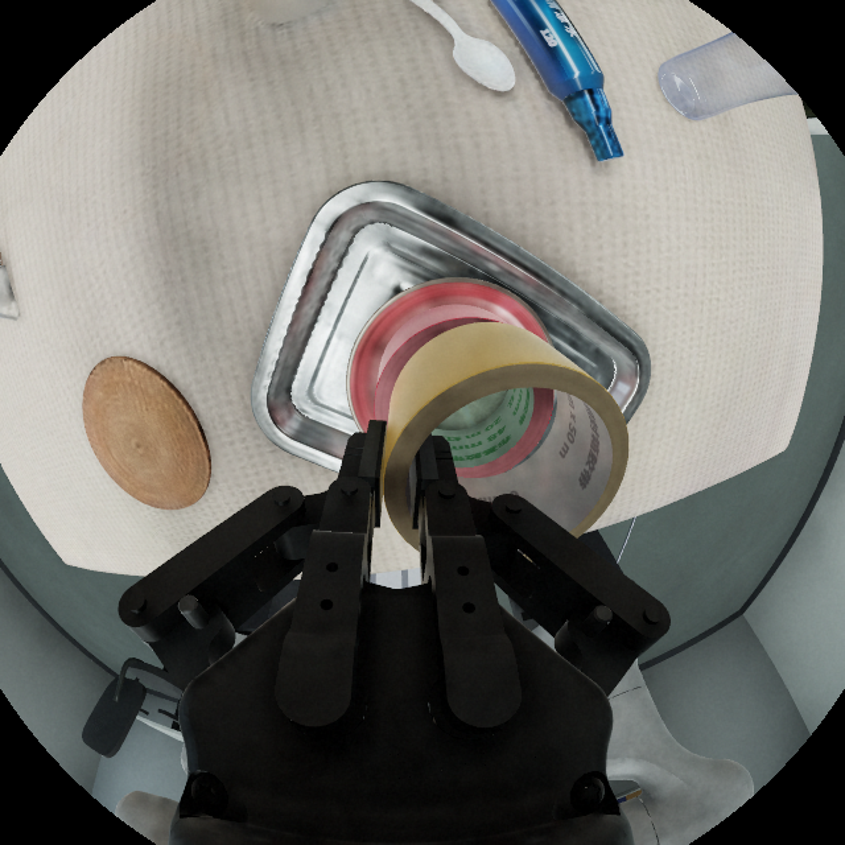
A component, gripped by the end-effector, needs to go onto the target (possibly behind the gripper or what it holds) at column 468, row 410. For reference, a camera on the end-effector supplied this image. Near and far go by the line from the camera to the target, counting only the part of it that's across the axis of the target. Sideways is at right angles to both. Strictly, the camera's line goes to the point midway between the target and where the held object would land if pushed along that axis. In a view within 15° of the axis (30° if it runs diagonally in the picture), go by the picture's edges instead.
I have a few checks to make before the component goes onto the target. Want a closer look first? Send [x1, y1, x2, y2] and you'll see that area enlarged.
[260, 170, 660, 570]
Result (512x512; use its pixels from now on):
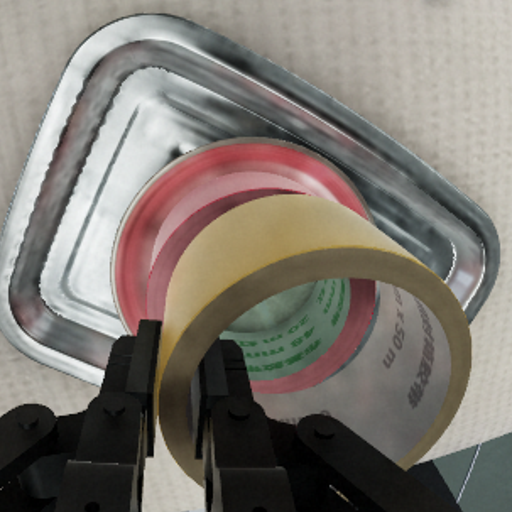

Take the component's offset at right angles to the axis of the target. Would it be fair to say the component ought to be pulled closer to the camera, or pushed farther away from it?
pushed

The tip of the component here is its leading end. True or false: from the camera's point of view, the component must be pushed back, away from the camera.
True

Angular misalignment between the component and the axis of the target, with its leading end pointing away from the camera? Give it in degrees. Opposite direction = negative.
0

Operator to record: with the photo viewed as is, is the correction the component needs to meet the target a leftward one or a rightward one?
Leftward

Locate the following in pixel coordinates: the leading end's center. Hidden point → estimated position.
[286, 313]

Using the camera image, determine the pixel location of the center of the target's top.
[266, 307]

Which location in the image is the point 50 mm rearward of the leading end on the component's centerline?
[321, 394]

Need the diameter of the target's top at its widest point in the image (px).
235 px

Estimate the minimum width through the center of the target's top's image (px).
210 px

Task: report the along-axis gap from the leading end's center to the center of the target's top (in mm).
20.4 mm

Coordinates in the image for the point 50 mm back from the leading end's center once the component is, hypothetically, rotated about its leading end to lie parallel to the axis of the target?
[325, 391]

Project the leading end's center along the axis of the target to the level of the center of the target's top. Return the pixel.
[276, 292]
